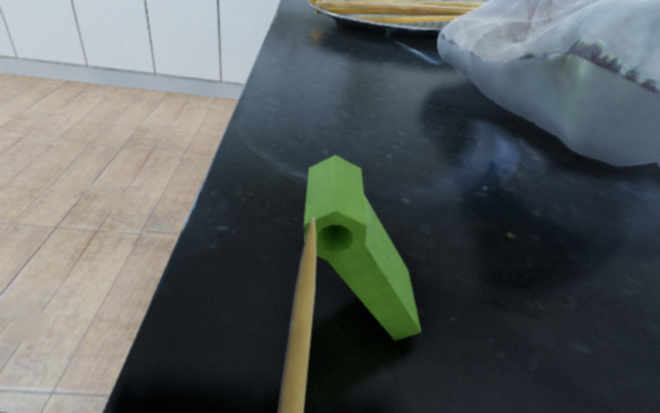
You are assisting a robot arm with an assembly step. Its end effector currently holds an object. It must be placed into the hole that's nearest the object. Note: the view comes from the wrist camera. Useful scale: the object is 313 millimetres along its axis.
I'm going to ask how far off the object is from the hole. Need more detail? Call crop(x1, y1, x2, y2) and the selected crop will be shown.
crop(230, 130, 390, 290)
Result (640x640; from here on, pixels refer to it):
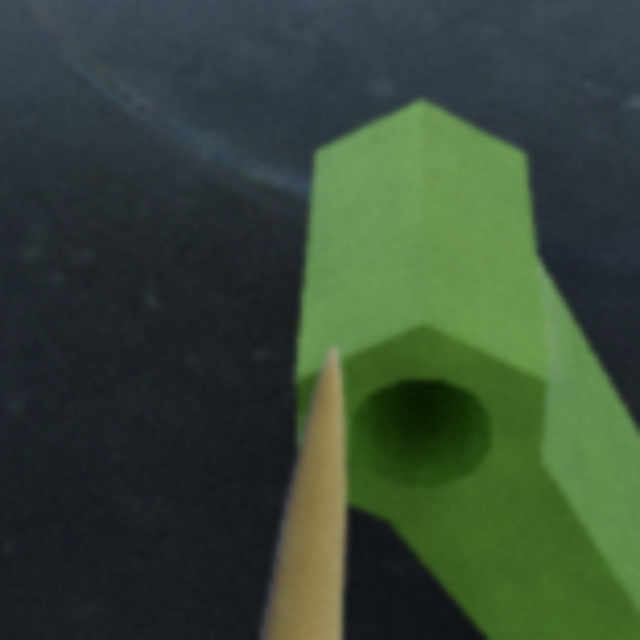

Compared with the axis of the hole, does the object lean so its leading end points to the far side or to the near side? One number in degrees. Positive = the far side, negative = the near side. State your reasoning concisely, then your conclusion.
If it were straight, the object would be seen about 39° from end-on
It's seen about 42° from end-on
Its tail end leans 42 - 39 = 3° to the far side, so its leading end points to the near side
Answer: -3

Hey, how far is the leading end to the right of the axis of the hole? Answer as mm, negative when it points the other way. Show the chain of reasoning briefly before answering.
Leading end at [333, 351], hole at [421, 434]
Gap along the axis ≈ 1.4 mm
Pushed straight in, it lands at [333, 336]
Its miss has a component of 90.0 px left
Scale that way ≈ 15.5 px/mm
Offset = 90.0 / 15.5 = 5.8 mm
Answer: -5.8

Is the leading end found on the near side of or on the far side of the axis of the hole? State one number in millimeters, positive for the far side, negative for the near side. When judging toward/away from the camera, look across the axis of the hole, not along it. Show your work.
Leading end at [333, 351], hole at [421, 434]
Gap along the axis ≈ 1.4 mm
Pushed straight in, it lands at [333, 336]
Its miss has a component of 95.6 px to the near side
Scale that way ≈ 11.9 px/mm
Offset = 95.6 / 11.9 = 8.0 mm
Answer: -8.0

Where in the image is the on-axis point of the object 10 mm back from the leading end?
[321, 468]

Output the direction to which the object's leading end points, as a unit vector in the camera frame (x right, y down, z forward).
[0.03, -0.65, 0.76]

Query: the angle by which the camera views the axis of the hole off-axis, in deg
42 degrees
